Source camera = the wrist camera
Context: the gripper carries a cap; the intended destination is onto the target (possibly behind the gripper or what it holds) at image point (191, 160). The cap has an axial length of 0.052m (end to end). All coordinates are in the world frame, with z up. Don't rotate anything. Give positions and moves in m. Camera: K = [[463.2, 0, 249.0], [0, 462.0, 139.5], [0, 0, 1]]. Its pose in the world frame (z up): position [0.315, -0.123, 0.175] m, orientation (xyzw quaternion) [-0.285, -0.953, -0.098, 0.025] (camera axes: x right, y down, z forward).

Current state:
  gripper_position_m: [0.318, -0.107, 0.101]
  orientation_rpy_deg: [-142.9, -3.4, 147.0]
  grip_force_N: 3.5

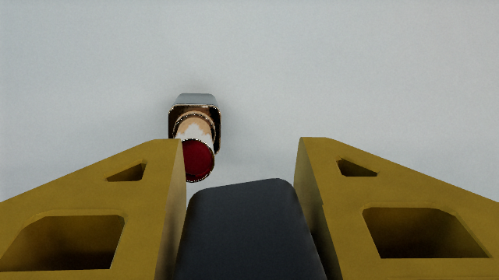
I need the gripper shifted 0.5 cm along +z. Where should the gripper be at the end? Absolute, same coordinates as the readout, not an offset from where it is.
[0.318, -0.107, 0.106]

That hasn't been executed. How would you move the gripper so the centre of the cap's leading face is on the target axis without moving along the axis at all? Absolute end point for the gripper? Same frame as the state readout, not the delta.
[0.323, -0.114, 0.101]
